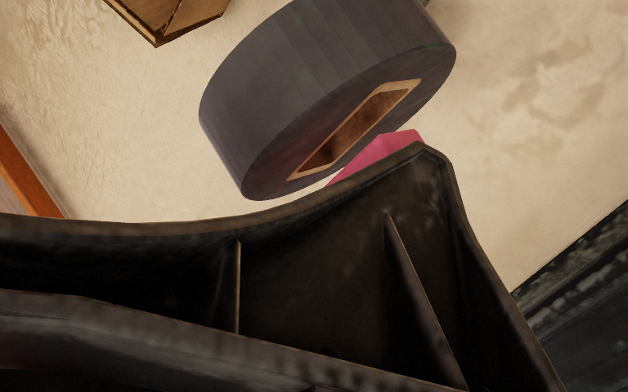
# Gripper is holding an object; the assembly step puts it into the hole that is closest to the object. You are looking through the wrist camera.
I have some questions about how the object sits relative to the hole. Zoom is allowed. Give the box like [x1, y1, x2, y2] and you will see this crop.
[210, 30, 430, 250]
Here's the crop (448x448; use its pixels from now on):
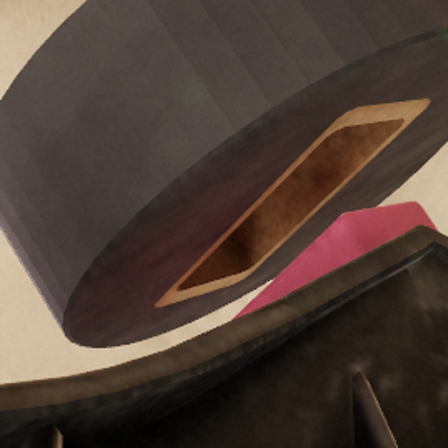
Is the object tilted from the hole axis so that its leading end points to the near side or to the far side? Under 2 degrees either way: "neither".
far side
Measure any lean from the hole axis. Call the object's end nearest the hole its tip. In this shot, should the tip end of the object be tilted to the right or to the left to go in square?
It should be tilted to the left.
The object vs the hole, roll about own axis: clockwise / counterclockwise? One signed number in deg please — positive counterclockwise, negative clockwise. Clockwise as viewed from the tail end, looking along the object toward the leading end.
3
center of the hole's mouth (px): [286, 208]
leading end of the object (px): [299, 279]
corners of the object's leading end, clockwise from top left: [186, 355], [339, 209], [422, 195], [268, 332]
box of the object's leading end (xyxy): [186, 195, 422, 355]
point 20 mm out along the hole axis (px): [355, 310]
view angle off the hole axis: 75 degrees
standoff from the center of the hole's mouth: 11 mm
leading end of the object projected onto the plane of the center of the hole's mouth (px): [262, 224]
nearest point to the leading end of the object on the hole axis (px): [323, 263]
